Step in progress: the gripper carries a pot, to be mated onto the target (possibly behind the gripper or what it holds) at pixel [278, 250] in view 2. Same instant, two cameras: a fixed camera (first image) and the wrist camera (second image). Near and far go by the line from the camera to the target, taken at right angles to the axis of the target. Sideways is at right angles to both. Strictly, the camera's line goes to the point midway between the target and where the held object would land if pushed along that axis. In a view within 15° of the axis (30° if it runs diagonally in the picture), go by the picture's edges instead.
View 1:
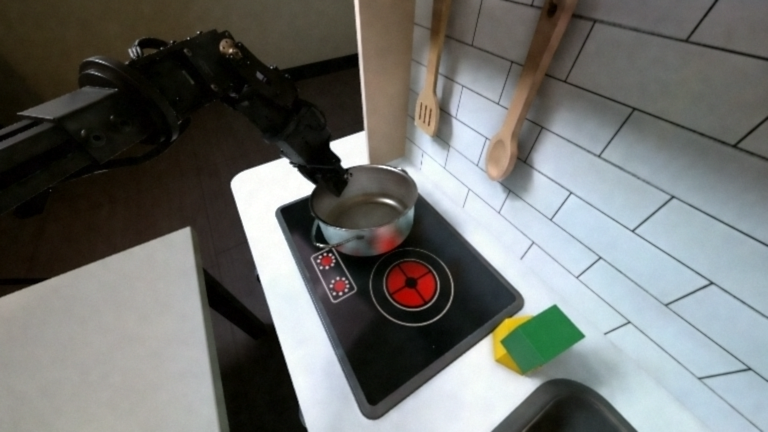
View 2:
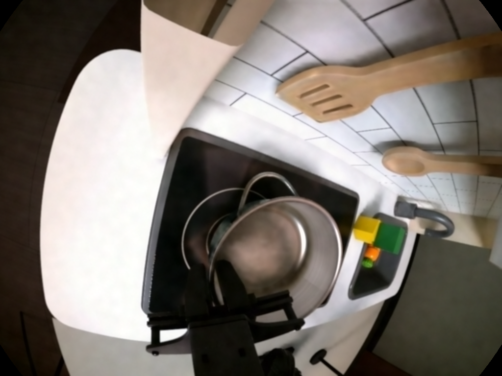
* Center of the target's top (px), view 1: [381, 247]
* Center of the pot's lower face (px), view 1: [368, 225]
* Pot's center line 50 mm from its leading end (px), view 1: [363, 193]
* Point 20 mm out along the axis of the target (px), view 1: [381, 237]
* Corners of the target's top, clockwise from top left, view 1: [278, 208], [387, 165], [519, 299], [370, 409]
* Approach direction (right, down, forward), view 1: [0.01, 0.65, 0.76]
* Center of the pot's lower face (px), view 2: [261, 252]
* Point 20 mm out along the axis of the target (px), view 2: [289, 256]
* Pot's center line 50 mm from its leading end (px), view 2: [285, 271]
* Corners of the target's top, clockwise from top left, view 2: [183, 133], [358, 198], [325, 304], [147, 312]
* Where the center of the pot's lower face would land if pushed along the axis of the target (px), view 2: [256, 248]
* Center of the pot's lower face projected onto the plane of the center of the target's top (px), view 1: [369, 231]

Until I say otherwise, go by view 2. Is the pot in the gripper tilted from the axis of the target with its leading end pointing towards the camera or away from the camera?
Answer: Away

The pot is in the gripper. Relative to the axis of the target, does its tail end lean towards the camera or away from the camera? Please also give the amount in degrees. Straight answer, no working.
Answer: Towards, 8.0°

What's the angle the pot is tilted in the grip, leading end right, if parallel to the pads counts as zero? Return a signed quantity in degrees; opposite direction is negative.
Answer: -6.4

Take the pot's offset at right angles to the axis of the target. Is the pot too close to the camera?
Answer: Yes.

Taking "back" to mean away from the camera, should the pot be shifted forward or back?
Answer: back
